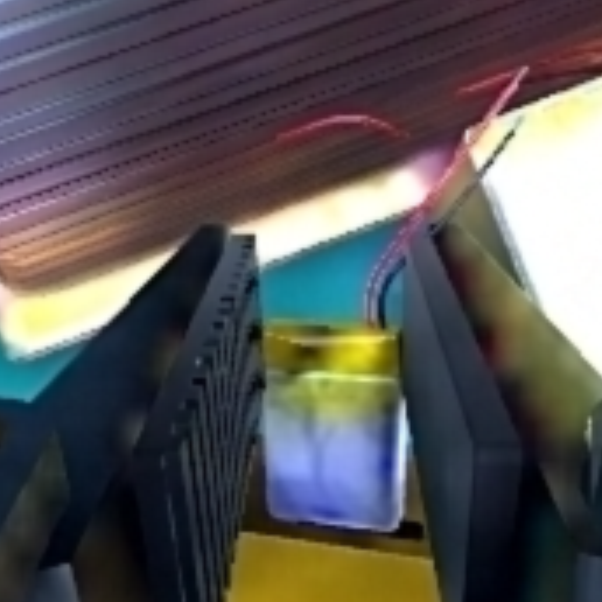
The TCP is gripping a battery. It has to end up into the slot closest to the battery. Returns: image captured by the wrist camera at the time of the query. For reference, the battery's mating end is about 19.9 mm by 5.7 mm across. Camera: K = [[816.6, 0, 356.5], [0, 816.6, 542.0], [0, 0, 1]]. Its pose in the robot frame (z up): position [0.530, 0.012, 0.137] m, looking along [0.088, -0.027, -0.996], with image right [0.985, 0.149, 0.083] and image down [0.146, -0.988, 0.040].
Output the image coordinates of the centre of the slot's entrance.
(356, 522)

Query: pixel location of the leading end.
(335, 519)

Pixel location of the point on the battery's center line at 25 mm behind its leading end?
(332, 355)

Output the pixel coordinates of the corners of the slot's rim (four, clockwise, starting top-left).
(289, 502), (422, 522), (426, 542), (286, 522)

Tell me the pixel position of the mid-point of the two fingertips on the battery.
(331, 314)

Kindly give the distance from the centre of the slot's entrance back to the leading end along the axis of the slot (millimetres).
1.7

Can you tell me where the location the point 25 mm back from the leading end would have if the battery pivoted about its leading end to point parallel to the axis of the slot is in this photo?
(364, 356)

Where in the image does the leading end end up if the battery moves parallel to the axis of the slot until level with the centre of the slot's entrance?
(334, 529)

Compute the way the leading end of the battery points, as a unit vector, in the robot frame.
[0.18, -0.88, -0.44]

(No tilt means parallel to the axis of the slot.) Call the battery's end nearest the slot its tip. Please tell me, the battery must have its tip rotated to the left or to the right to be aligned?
To the left.

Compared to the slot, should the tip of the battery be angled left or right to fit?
Left.

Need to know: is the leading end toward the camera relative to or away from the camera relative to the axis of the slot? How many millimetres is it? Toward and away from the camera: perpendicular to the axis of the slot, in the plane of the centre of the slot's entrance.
3.9 mm toward

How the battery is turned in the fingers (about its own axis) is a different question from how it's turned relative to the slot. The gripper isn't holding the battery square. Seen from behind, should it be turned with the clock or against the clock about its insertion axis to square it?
It should be turned against the clock.

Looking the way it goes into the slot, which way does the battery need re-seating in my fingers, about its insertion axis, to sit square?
Counterclockwise

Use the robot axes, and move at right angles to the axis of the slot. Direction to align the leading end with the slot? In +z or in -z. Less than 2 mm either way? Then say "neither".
-z

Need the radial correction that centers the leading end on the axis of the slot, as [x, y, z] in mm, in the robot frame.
[3.5, 1.6, -3.3]

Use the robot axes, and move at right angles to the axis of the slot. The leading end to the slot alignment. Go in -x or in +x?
+x

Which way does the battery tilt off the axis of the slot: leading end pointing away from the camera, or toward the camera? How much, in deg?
2° away

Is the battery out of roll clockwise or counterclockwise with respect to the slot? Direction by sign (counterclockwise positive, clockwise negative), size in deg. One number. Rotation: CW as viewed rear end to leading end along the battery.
-14

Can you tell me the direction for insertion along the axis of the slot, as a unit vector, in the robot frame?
[0.00, -0.90, -0.43]
